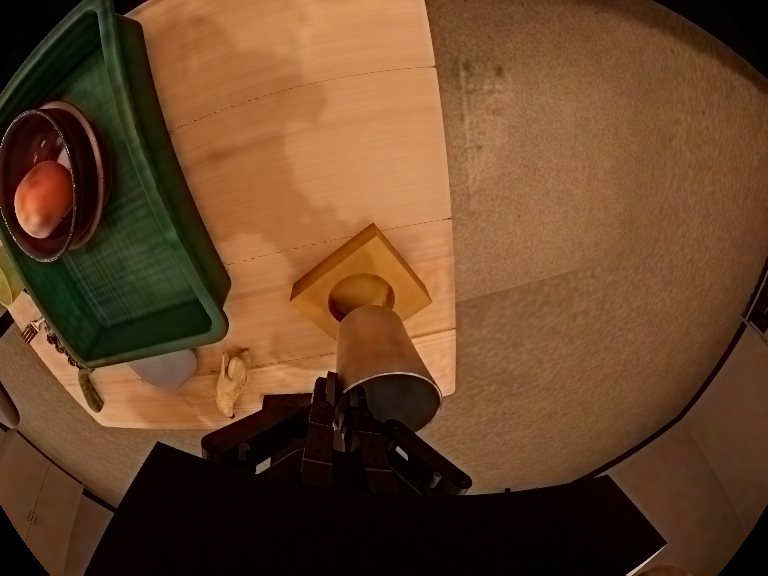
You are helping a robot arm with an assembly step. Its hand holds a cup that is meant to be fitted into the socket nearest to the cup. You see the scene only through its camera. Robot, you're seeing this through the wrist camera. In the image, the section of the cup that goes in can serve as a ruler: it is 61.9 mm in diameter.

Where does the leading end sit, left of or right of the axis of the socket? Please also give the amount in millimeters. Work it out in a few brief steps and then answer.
Leading end at (370, 332), socket at (361, 302)
Gap along the axis ≈ 36.9 mm
Pushed straight in, it lands at (366, 308)
Its miss has a component of 4.4 px right
Scale that way ≈ 1.01 px/mm
Offset = 4.4 / 1.01 = 4.4 mm
So: Right, 4.4 mm
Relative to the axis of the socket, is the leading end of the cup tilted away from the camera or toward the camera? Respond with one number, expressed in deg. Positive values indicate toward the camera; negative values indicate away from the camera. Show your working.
Leading end at (370, 332)
50 mm back along its center line: (378, 369)
If it were straight, that would be at (376, 374)
The difference has a component of 4.5 px toward the camera
At about 0.83 px/mm, that's 4.5 / 0.83 = 5.4 mm
Its back end leans asin(5.4 / 50) = 6° that way, so its leading end points away from the camera
So: -6
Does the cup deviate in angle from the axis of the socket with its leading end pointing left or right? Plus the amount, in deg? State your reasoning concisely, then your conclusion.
Leading end at (370, 332)
50 mm back along its center line: (378, 369)
If it were straight, that would be at (376, 374)
The difference has a component of 2.2 px right
At about 1.29 px/mm, that's 2.2 / 1.29 = 1.7 mm
Its back end leans asin(1.7 / 50) = 2° that way, so its leading end points left
So: Left, 2°
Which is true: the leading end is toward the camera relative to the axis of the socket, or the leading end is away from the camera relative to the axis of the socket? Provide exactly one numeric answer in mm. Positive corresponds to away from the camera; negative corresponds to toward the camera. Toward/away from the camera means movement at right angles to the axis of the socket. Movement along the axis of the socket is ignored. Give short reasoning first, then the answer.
Leading end at (370, 332), socket at (361, 302)
Gap along the axis ≈ 36.9 mm
Pushed straight in, it lands at (366, 308)
Its miss has a component of 6.5 px away from the camera
Scale that way ≈ 0.81 px/mm
Offset = 6.5 / 0.81 = 8.0 mm
So: 8.0
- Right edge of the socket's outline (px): (395, 297)
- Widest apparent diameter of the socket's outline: 67 px
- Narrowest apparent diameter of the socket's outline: 54 px
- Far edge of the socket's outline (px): (365, 327)
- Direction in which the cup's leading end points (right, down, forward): [-0.16, -0.45, 0.88]
